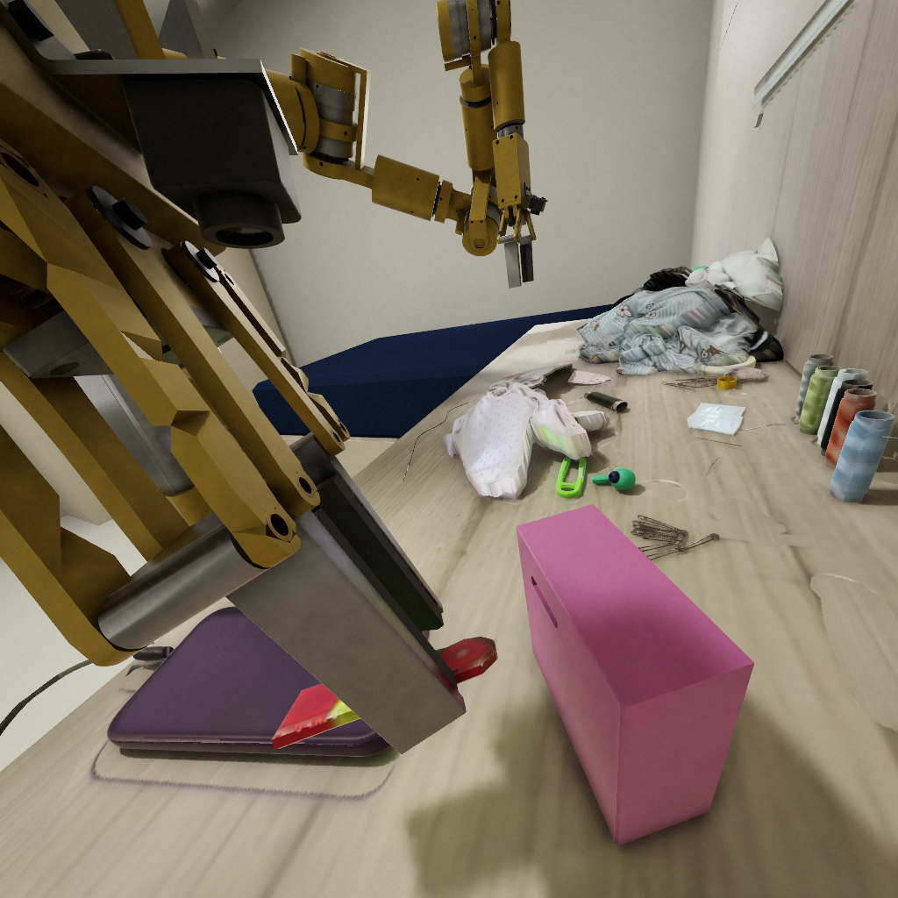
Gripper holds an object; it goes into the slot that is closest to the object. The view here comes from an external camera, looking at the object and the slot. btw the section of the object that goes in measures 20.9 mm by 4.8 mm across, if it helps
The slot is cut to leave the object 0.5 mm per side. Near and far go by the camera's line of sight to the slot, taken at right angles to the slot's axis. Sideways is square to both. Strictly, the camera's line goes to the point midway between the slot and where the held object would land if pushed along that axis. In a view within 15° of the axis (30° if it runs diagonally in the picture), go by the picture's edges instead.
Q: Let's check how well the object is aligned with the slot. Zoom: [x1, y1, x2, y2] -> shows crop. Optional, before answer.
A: [270, 460, 650, 840]
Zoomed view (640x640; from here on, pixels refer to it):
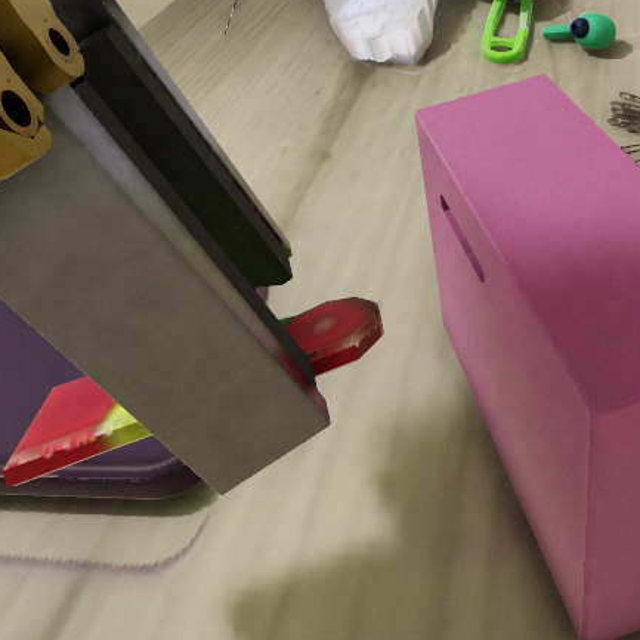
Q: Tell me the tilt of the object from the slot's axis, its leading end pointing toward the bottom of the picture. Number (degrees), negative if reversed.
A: -1
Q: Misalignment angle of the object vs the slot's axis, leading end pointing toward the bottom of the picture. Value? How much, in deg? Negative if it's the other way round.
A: -1
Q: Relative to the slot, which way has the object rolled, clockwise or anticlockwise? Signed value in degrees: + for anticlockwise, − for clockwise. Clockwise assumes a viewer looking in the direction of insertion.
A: 30
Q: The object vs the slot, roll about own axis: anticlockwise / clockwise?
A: anticlockwise
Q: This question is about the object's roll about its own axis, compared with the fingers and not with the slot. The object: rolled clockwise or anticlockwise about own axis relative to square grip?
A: anticlockwise
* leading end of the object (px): (382, 316)
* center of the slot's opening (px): (460, 236)
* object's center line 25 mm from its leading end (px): (263, 356)
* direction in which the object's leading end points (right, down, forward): [0.96, -0.26, 0.10]
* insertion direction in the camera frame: [0.96, -0.25, 0.09]
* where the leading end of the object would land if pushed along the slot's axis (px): (477, 286)
